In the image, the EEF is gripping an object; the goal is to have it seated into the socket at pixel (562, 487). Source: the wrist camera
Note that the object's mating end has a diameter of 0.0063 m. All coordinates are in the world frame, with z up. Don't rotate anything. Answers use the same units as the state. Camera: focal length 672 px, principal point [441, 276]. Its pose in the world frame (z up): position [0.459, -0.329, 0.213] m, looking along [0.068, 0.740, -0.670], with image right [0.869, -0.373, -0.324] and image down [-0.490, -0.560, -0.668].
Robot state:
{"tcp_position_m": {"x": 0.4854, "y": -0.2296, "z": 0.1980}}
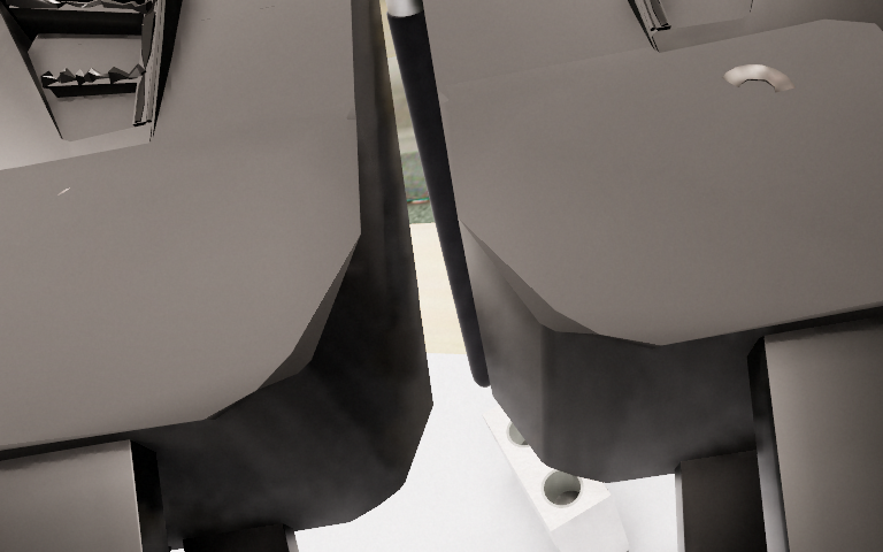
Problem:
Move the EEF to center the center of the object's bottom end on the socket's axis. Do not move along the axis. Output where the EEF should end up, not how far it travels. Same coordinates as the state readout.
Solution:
{"x": 0.4904, "y": -0.2450, "z": 0.1980}
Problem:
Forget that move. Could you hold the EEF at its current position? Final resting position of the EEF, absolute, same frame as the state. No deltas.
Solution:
{"x": 0.4854, "y": -0.2296, "z": 0.1980}
